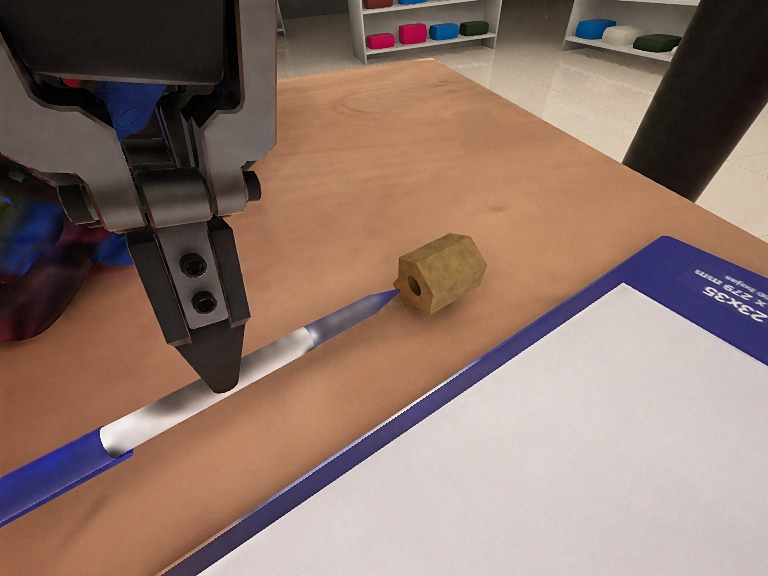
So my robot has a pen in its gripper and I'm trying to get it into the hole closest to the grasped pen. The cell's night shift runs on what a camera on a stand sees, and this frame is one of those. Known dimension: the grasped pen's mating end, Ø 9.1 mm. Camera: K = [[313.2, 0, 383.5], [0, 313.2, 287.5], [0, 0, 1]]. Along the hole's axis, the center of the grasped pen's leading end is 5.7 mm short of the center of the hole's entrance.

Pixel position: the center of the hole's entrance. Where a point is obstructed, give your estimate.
[414, 285]

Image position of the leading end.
[399, 289]

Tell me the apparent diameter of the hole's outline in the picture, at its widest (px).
22

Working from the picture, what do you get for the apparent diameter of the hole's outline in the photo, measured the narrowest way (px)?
9

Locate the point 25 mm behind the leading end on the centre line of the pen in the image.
[355, 313]

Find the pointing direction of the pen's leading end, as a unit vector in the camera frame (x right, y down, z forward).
[0.79, -0.40, 0.46]

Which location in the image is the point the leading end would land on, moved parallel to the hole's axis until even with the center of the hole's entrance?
[409, 284]

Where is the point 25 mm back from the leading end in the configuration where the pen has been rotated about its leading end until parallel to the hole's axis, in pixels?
[353, 314]

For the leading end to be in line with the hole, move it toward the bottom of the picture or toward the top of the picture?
down

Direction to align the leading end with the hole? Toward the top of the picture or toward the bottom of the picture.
down

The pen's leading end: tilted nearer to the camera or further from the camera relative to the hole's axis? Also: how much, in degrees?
8° further

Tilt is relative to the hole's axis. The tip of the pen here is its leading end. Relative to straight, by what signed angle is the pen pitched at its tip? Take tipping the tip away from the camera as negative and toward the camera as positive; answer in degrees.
-8°

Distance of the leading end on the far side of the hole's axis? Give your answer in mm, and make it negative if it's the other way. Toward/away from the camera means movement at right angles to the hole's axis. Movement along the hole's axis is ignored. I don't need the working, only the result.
4.0

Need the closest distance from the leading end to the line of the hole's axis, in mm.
4.3
